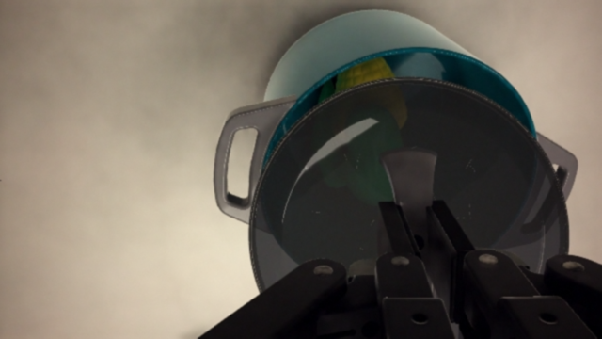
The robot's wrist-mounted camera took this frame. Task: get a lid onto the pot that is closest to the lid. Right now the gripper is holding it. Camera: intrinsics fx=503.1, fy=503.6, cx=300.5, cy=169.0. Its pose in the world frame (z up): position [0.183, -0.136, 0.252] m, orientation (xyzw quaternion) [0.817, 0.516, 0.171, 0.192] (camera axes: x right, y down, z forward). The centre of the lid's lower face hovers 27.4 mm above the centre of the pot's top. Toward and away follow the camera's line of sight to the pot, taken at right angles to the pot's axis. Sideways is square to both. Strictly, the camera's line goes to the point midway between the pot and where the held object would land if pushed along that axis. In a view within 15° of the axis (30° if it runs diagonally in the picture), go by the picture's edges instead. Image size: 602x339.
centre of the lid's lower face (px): (405, 235)
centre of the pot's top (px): (400, 186)
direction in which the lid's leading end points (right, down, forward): [0.04, 0.00, 1.00]
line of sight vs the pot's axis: 35 deg
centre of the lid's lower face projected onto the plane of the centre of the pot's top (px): (388, 194)
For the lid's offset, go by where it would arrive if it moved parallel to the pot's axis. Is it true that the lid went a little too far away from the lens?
Yes
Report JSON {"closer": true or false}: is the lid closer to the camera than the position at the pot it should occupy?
{"closer": false}
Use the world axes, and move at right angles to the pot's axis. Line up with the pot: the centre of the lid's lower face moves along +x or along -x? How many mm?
-x, 1.3 mm
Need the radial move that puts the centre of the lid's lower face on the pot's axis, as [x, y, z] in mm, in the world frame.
[-1.3, 5.9, 0.0]
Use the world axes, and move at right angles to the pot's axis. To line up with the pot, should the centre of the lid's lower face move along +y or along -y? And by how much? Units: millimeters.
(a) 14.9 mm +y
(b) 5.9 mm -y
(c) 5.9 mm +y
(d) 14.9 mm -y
c
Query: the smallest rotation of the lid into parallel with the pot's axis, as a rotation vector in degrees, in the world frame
[6, 30, 0]
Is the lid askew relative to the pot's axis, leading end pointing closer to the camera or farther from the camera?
farther
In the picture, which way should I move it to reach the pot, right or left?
right
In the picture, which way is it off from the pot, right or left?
left
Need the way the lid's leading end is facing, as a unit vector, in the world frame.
[0.49, -0.10, -0.86]
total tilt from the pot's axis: 30 deg
